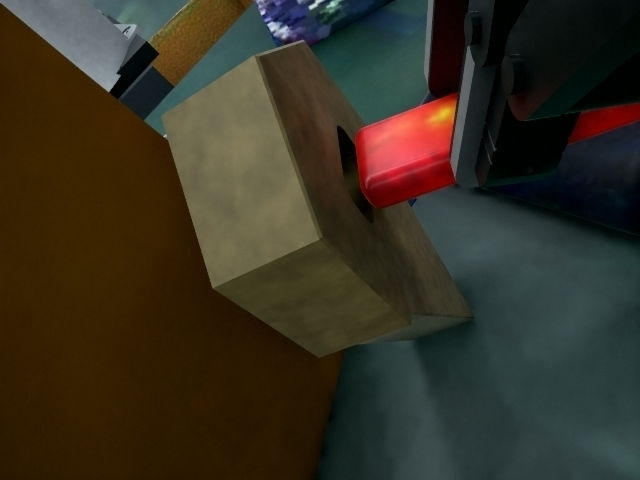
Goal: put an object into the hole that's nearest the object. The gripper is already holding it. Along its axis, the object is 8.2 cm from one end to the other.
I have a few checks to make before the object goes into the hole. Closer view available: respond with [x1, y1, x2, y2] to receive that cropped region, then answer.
[300, 90, 520, 310]
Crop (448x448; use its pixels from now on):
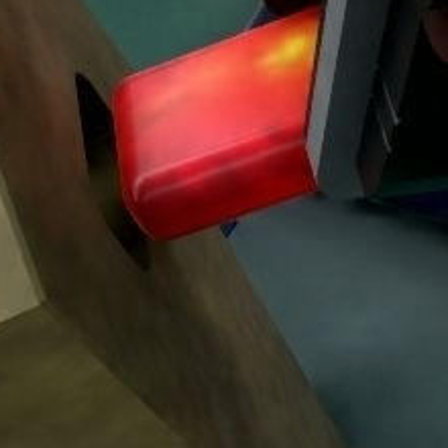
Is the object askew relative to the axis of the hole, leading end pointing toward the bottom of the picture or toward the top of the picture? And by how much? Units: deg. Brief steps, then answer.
Leading end at (122, 165)
20 mm back along its center line: (271, 110)
If it were straight, that would be at (263, 94)
The difference has a component of 17.8 px toward the bottom of the picture
At about 8.08 px/mm, that's 17.8 / 8.08 = 2.2 mm
Its tail end leans asin(2.2 / 20) = 6° that way, so its leading end points toward the top of the picture
Answer: 6° up
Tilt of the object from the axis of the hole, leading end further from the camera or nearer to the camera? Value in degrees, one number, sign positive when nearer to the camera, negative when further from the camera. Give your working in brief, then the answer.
Leading end at (122, 165)
20 mm back along its center line: (271, 110)
If it were straight, that would be at (263, 94)
The difference has a component of 1.6 px further from the camera
At about 1.04 px/mm, that's 1.6 / 1.04 = 1.5 mm
Its tail end leans asin(1.5 / 20) = 4° that way, so its leading end points nearer to the camera
Answer: 4
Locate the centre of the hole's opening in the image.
(111, 168)
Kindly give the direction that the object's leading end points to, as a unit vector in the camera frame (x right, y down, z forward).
[-0.91, 0.30, 0.30]
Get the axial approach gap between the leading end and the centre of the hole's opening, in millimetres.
2.2
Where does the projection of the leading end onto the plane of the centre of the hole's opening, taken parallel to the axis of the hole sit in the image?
(107, 172)
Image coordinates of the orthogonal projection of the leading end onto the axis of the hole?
(126, 160)
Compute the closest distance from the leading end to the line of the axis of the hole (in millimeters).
2.8
